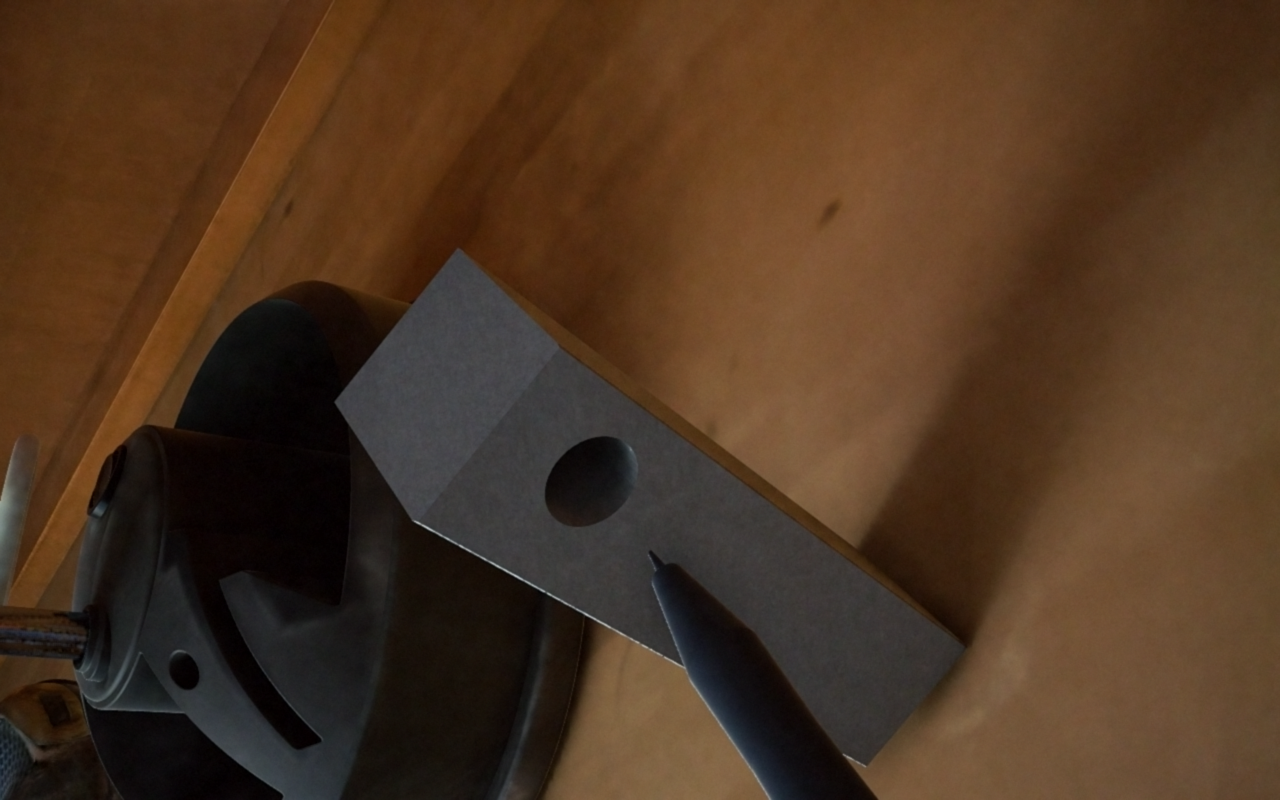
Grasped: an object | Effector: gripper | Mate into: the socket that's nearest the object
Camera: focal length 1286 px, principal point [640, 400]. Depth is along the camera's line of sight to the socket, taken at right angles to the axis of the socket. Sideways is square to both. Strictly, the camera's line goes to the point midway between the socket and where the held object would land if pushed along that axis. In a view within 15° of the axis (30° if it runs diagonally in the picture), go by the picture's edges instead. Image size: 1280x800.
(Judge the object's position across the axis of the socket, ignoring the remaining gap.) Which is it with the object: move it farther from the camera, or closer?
Move it closer to the camera, 5 mm.
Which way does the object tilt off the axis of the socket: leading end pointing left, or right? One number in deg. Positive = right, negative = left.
+5
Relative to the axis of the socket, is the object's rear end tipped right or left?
Left
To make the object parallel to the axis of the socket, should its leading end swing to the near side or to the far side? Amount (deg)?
0°
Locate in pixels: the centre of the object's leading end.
[649, 551]
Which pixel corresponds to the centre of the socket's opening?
[592, 482]
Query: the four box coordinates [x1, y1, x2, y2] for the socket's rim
[544, 436, 637, 526]
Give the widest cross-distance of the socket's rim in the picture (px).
104
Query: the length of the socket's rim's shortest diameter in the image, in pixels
77
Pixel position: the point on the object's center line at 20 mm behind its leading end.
[724, 659]
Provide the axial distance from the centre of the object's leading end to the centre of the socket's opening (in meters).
0.010
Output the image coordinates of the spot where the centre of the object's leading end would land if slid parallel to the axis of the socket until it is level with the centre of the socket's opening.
[610, 507]
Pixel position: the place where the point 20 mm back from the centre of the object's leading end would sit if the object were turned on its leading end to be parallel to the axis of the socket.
[736, 648]
